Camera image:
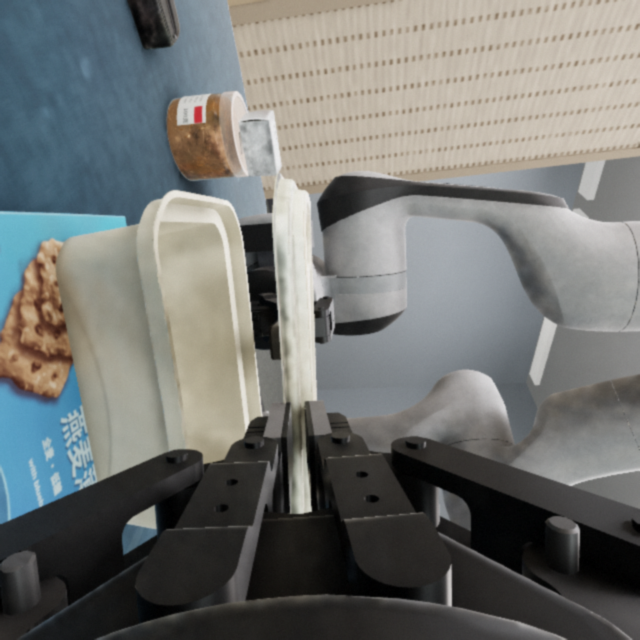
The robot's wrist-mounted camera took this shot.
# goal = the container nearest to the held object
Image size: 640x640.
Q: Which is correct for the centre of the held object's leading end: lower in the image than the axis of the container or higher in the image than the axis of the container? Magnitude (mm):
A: 8.1 mm lower

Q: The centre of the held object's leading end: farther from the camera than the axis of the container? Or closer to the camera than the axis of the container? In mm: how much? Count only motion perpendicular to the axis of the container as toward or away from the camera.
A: 15.8 mm closer

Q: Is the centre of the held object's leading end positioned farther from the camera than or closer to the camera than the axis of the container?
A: closer

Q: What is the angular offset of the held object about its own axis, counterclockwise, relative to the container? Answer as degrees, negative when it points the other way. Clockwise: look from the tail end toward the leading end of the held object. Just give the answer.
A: -2

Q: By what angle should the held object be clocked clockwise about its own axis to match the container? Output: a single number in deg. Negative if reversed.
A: -2

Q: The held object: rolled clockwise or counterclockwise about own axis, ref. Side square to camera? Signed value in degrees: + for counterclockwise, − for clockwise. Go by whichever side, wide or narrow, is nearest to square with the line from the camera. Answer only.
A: 18

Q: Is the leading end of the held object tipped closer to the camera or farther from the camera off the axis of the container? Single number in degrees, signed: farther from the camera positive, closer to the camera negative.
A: -6

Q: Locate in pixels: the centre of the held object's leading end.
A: (291, 377)

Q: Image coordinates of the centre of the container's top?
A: (226, 364)

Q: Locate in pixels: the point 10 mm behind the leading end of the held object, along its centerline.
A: (311, 376)

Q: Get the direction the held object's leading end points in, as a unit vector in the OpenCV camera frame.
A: [-1.00, 0.03, 0.00]

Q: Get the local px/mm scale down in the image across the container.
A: 1.8

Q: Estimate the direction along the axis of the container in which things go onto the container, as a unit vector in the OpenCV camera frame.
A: [-0.99, 0.05, 0.11]

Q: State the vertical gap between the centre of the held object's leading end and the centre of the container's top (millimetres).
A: 38.9

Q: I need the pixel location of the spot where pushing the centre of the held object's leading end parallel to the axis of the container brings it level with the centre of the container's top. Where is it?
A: (216, 380)

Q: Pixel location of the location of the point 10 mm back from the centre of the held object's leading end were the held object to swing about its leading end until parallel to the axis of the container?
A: (311, 376)

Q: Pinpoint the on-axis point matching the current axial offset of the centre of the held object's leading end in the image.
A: (296, 361)
